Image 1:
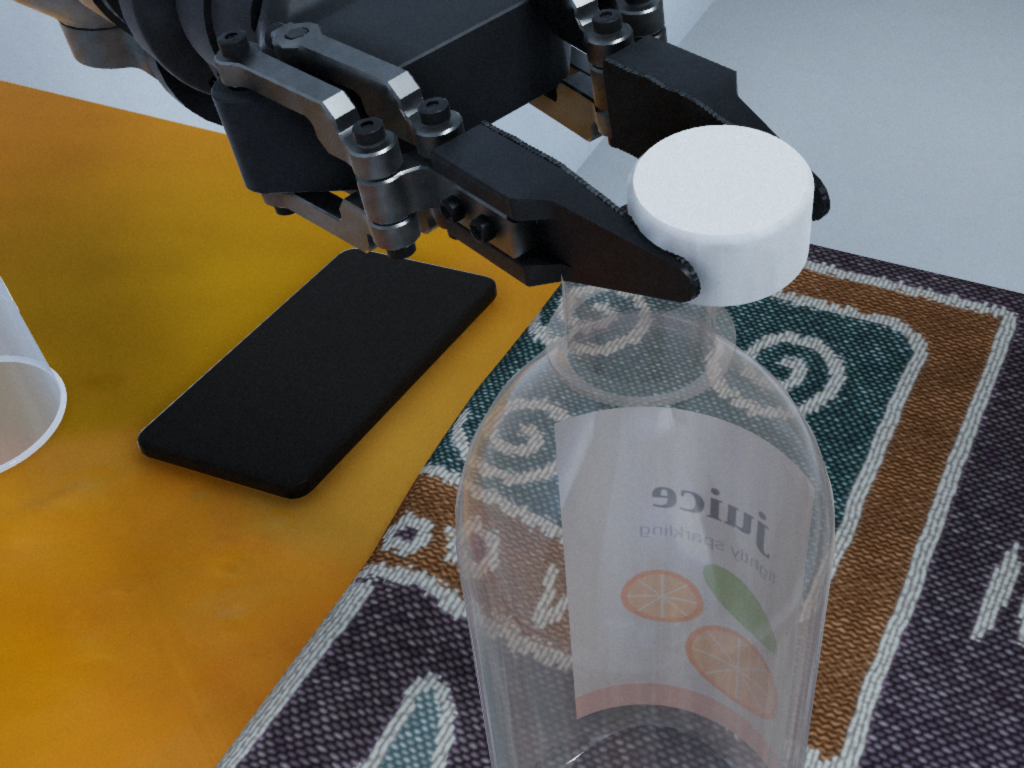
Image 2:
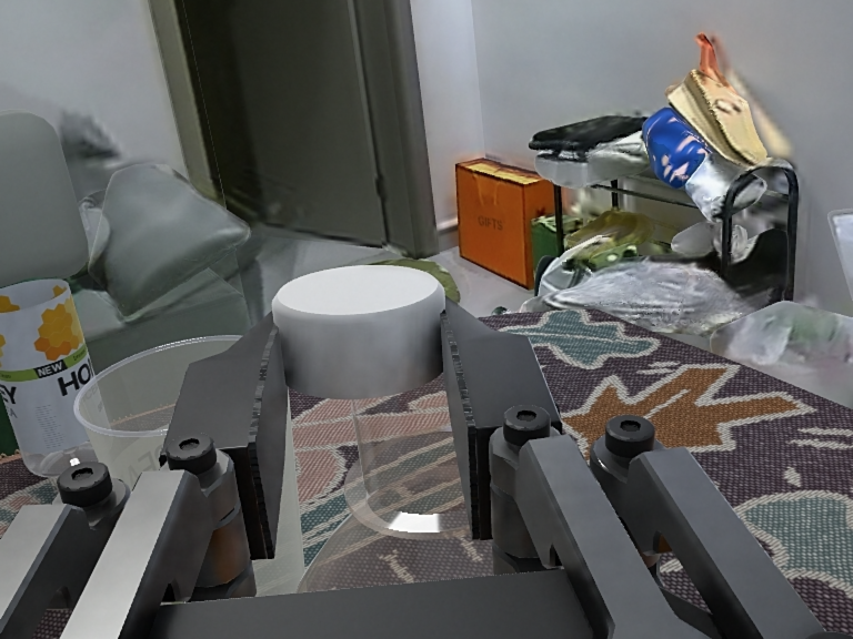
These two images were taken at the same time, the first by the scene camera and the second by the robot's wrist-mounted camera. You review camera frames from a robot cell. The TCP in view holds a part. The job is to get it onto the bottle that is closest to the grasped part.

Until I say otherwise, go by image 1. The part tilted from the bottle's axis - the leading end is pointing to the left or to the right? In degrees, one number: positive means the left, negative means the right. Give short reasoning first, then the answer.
Leading end at x=718, y=244
10 mm back along its center line: x=719, y=201
If it were straight, that would be at x=719, y=199
The difference has a component of 0.8 px to the left
At about 5.72 px/mm, that's 0.8 / 5.72 = 0.1 mm
Its rear end leans asin(0.1 / 10) = 1° that way, so its leading end points to the right
=> -1

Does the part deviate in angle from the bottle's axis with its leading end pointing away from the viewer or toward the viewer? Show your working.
If it were straight, the part would be seen about 53° from end-on
It's seen about 48° from end-on
Its rear end leans 53 - 48 = 5° toward the viewer, so its leading end points away from the viewer
=> away
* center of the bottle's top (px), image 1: x=638, y=331
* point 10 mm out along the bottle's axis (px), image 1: x=638, y=291
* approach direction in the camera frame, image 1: [0.08, 0.73, 0.68]
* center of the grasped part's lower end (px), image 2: x=364, y=364
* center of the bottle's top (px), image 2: x=439, y=469
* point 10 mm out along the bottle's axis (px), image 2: x=433, y=424
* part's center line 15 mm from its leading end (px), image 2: x=358, y=290
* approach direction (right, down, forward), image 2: [0.11, 0.91, 0.39]
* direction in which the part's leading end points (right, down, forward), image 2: [0.05, 0.94, 0.34]
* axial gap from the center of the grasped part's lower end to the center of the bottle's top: 20.2 mm
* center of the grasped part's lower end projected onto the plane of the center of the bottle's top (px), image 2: x=378, y=453
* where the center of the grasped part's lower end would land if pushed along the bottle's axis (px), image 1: x=715, y=327

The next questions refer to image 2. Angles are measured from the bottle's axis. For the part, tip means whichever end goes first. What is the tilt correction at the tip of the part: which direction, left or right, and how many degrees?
Right, 4°

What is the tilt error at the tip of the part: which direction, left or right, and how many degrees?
Left, 4°
